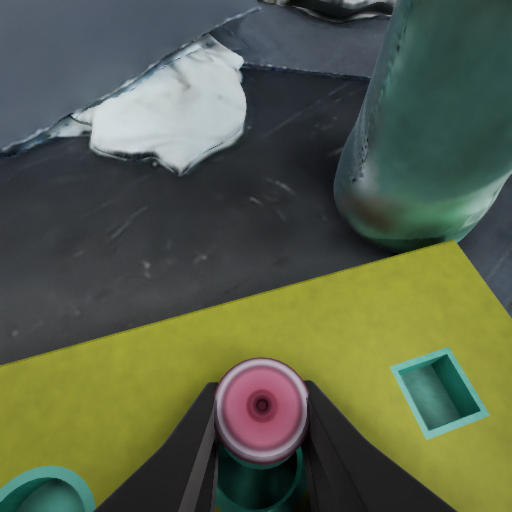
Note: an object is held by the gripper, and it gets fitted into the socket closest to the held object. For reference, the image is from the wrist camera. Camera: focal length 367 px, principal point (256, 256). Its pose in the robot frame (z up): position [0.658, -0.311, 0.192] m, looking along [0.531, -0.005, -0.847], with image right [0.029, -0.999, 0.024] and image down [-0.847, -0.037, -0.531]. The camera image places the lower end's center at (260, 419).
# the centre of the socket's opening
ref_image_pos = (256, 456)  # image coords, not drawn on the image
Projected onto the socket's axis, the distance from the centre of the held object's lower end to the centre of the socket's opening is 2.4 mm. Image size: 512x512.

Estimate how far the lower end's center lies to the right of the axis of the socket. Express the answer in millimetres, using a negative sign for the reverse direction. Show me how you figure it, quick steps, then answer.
Lower end at (260, 419), socket at (256, 456)
Gap along the axis ≈ 2.4 mm
Pushed straight in, it lands at (260, 420)
Its miss has a component of 3.8 px to the right
Scale that way ≈ 3.39 px/mm
Offset = 3.8 / 3.39 = 1.1 mm
Final answer: 1.1
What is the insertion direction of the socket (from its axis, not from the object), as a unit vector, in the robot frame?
[0.00, 0.00, -1.00]
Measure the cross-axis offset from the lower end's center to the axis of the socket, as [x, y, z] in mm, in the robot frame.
[-9.4, 0.9, 0.0]
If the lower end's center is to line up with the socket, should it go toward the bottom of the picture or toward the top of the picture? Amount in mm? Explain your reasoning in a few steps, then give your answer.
Lower end at (260, 419), socket at (256, 456)
Gap along the axis ≈ 2.4 mm
Pushed straight in, it lands at (260, 420)
Its miss has a component of 35.3 px toward the top of the picture
Scale that way ≈ 3.77 px/mm
Offset = 35.3 / 3.77 = 9.4 mm
Final answer: 9.4 mm down
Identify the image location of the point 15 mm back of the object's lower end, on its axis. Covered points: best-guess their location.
(261, 409)
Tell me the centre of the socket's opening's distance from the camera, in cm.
12.0 cm
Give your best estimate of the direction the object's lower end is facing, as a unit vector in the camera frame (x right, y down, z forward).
[-0.01, 0.55, 0.84]
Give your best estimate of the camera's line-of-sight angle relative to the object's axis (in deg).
9
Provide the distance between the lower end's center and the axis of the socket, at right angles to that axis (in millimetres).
9.4
